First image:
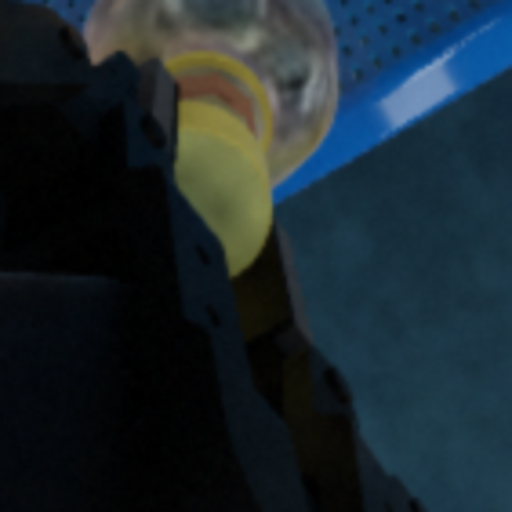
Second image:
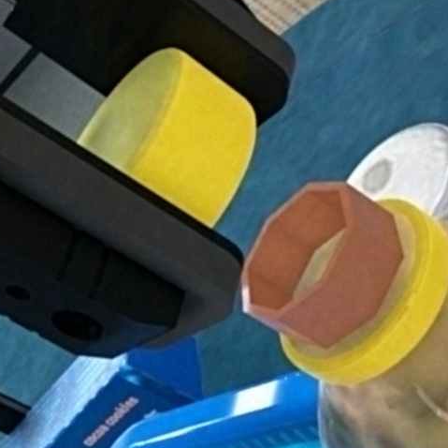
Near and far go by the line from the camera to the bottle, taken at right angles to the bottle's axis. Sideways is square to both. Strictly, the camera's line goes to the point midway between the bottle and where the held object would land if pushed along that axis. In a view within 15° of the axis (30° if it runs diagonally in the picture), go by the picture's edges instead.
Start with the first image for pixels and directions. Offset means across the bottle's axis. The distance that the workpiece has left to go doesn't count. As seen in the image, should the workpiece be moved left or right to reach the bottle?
Right
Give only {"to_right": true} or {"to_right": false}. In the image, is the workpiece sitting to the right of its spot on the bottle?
{"to_right": false}
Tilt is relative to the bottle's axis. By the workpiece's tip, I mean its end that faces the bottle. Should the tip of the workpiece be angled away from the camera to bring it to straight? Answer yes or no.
yes
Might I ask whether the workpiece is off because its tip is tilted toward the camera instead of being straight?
Yes
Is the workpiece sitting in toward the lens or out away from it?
in
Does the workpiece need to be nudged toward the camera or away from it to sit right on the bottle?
Away from it
